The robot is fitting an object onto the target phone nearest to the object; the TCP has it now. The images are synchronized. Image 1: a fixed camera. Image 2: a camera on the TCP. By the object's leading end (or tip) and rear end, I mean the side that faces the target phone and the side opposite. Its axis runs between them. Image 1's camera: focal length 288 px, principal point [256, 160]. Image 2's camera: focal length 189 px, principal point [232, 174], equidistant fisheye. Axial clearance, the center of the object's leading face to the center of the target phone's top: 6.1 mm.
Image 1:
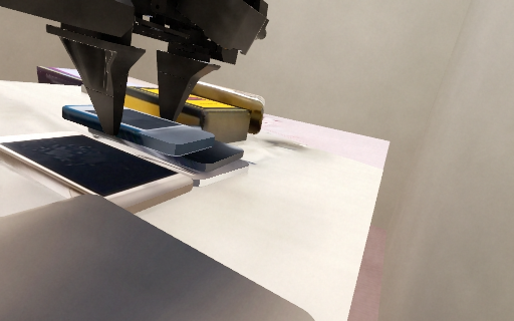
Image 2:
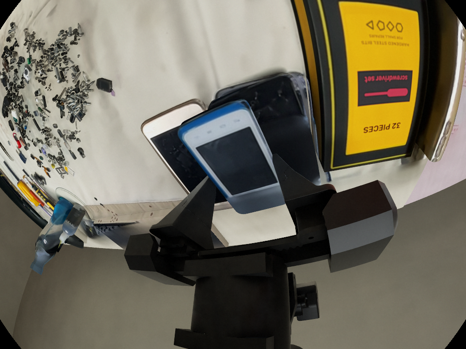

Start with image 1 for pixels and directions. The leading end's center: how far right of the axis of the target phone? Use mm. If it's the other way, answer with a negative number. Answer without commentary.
-26.0
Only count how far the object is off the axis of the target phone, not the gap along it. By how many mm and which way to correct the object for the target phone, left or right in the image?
26.0 mm right
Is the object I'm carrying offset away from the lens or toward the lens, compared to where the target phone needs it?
It's offset toward the lens.
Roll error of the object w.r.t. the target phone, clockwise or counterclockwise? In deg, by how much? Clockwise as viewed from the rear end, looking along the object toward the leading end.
0.9° counterclockwise
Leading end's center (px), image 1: [139, 132]
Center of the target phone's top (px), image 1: [168, 136]
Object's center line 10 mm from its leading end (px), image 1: [140, 121]
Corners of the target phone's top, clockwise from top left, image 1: [83, 122], [142, 117], [247, 149], [207, 164]
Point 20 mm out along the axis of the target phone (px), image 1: [170, 116]
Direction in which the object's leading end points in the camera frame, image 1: [-0.20, 0.94, 0.28]
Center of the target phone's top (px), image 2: [275, 155]
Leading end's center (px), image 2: [241, 164]
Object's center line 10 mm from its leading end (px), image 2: [241, 172]
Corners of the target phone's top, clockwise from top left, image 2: [203, 106], [294, 71], [322, 191], [261, 207]
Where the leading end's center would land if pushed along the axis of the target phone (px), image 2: [241, 160]
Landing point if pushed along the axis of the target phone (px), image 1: [139, 138]
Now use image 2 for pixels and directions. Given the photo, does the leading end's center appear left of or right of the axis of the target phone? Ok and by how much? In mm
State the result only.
32.7 mm left
